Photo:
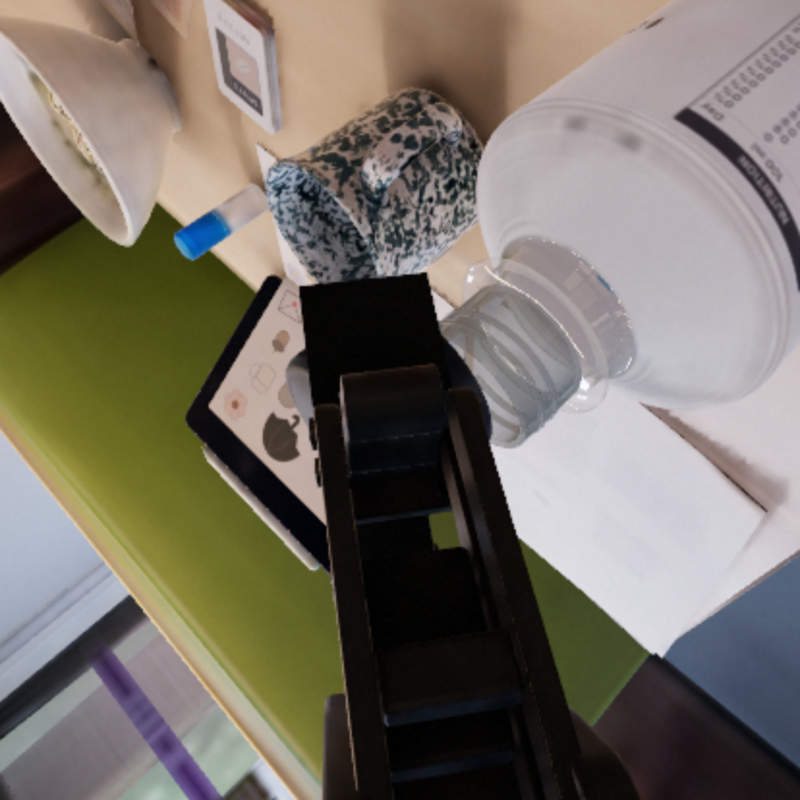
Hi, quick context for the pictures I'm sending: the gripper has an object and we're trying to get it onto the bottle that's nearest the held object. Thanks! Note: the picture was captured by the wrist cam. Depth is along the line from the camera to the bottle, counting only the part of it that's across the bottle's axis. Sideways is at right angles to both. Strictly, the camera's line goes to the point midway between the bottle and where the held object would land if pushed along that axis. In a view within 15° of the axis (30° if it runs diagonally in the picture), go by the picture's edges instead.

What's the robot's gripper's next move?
Move the object 7.3 mm down in the image and 3.4 mm away from the camera. Then push it straight on.

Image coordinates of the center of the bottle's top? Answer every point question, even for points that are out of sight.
[468, 393]

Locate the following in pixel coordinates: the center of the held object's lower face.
[424, 373]

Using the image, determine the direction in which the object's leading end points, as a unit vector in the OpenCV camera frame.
[0.72, -0.59, 0.37]

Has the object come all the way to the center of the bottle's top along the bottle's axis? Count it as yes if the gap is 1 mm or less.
no

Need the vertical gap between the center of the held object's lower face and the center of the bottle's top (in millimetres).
5.1 mm

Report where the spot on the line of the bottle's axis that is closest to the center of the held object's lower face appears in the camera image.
[447, 412]

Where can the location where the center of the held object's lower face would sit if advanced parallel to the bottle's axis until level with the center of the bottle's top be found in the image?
[445, 355]
